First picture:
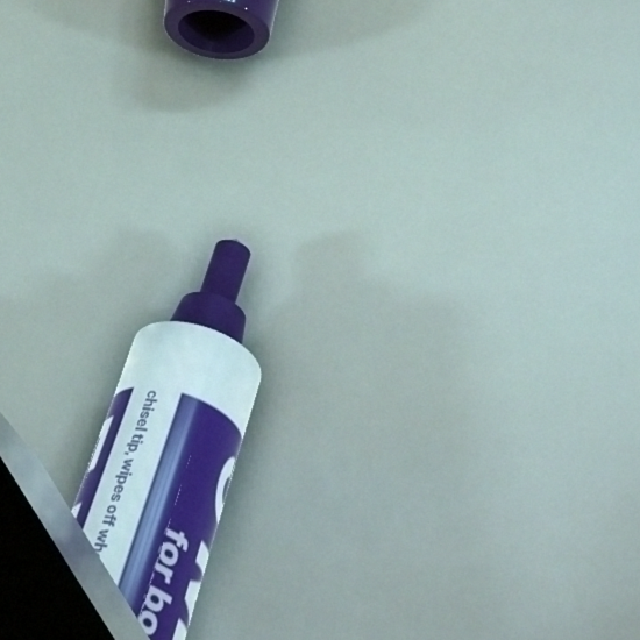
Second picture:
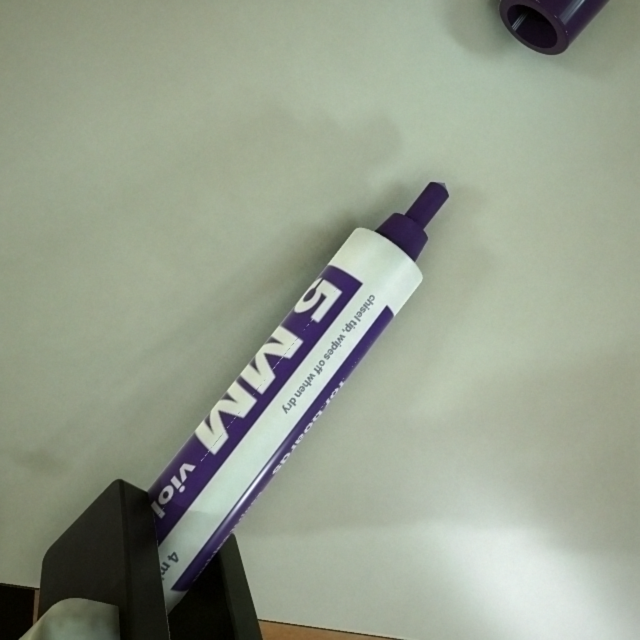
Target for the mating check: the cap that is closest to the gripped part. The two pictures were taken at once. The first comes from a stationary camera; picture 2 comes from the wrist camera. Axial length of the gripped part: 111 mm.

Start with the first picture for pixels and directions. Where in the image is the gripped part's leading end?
(236, 238)
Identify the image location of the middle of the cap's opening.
(216, 32)
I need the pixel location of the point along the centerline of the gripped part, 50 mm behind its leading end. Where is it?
(123, 582)
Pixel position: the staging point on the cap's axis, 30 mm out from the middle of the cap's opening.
(184, 217)
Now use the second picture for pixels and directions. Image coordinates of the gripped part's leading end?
(444, 182)
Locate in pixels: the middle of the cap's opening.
(531, 27)
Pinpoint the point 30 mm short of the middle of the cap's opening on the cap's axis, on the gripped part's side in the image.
(432, 156)
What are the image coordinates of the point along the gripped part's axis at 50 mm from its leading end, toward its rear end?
(294, 376)
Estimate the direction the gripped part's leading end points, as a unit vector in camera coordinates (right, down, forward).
[0.61, -0.78, 0.11]
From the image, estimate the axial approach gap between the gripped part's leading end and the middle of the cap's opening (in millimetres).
31.4 mm
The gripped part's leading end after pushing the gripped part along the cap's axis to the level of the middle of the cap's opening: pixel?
(543, 54)
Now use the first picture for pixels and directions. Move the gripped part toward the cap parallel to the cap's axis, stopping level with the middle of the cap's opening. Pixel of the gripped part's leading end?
(266, 43)
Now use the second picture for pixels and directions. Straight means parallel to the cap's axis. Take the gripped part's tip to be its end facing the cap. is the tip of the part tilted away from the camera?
yes
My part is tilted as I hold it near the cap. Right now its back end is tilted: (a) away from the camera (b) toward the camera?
b
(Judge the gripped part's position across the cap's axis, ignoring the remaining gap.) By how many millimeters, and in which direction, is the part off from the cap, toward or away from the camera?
5.5 mm away from the camera
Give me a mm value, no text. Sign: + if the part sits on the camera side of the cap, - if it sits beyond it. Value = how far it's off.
-5.5
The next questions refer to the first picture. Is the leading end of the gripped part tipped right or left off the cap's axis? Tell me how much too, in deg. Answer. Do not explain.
Right, 8.3°
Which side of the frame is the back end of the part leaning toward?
Left
